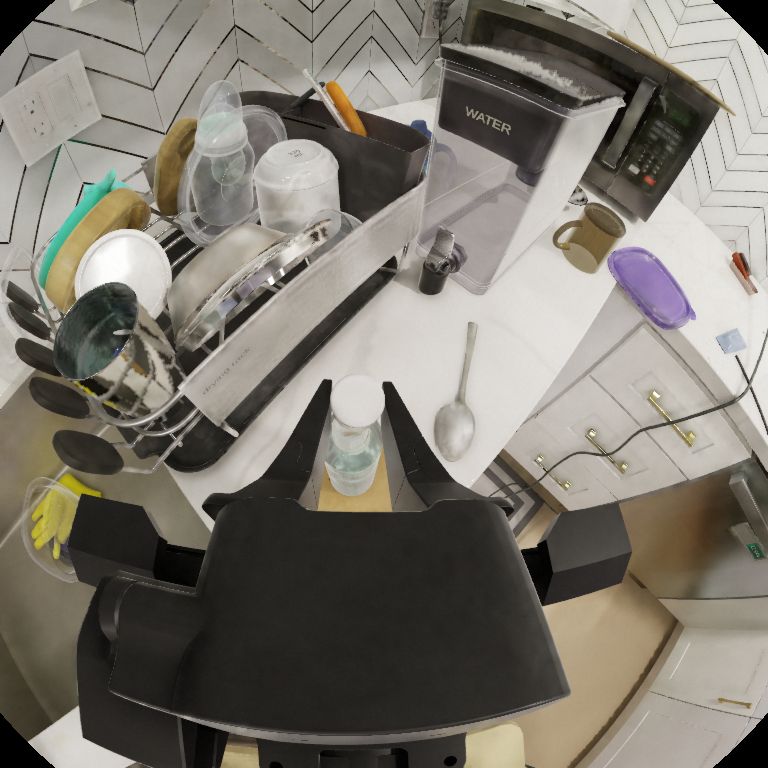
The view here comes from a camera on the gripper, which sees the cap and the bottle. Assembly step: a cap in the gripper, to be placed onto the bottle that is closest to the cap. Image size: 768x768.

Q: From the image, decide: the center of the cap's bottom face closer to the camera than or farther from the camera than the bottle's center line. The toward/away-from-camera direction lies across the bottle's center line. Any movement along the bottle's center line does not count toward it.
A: farther

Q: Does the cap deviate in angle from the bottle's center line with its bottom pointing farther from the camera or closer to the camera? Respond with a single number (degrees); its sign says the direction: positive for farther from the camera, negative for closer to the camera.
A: 15

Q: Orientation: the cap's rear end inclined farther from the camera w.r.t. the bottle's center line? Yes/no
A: no

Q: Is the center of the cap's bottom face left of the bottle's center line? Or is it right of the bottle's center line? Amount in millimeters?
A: right, 3.0 mm

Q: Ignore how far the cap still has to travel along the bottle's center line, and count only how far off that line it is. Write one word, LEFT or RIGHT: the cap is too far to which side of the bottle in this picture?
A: RIGHT
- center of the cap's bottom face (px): (356,406)
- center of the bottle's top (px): (350,423)
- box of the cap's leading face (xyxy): [331, 382, 381, 431]
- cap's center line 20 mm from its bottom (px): (357,400)
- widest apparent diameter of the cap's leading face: 50 px
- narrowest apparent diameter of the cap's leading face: 49 px
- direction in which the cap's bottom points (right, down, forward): [-0.09, 0.18, 0.98]
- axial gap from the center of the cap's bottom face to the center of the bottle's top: 10.4 mm
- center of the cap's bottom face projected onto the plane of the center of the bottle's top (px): (356,414)
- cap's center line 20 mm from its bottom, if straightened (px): (357,388)
